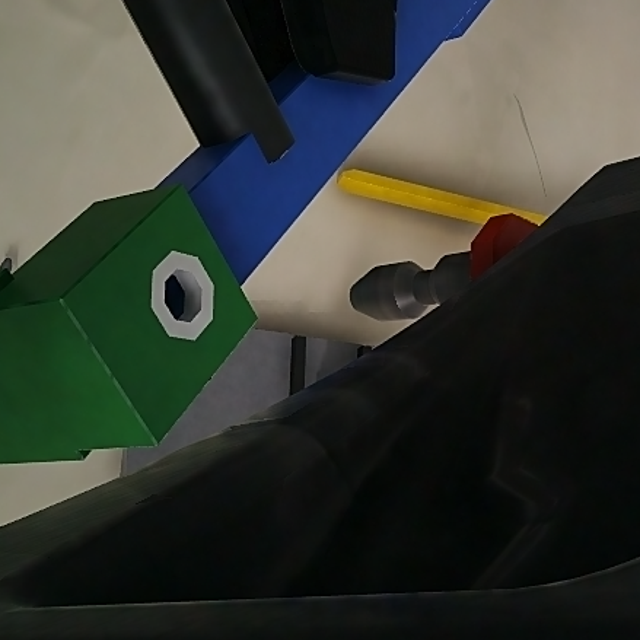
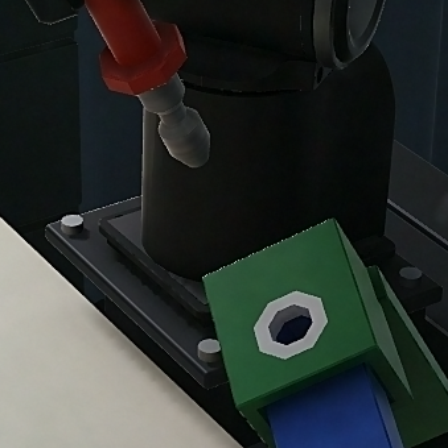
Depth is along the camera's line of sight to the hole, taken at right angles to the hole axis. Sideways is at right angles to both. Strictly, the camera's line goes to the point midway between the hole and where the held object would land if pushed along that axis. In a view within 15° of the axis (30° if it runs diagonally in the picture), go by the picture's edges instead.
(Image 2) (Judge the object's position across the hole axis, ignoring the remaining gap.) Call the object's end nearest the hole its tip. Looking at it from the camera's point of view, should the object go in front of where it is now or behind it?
front
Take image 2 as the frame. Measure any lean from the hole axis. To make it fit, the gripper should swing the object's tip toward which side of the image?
Right
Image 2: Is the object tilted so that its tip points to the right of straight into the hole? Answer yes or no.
no
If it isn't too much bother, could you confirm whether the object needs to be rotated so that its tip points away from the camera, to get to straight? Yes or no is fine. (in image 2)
Yes
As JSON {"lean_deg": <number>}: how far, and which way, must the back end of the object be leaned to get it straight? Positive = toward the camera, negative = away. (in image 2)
{"lean_deg": 4}
